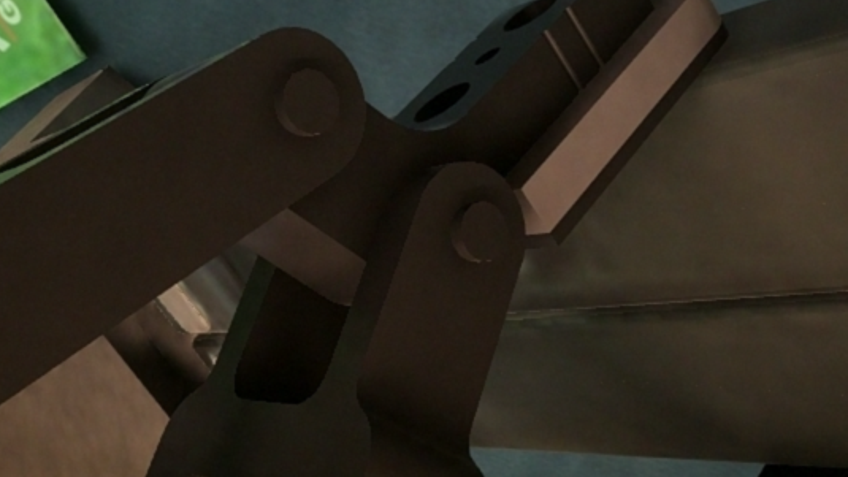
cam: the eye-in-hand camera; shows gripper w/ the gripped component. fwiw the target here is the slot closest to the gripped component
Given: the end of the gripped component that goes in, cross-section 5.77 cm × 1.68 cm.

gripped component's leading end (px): [204, 317]
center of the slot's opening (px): [139, 321]
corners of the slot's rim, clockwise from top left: [33, 247], [88, 198], [234, 388], [188, 441]
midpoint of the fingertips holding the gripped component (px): [764, 252]
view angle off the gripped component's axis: 30 deg
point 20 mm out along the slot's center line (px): [185, 317]
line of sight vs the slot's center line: 29 deg
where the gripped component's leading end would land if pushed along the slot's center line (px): [140, 323]
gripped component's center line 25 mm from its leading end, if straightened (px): [273, 310]
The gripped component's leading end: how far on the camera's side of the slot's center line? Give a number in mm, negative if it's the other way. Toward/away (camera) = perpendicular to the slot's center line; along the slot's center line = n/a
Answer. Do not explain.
-0.3
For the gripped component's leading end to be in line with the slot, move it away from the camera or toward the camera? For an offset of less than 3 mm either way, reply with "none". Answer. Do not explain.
none
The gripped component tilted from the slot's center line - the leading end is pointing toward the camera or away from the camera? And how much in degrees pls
away, 2 deg
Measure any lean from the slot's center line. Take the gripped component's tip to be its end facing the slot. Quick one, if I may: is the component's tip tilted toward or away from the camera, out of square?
Away
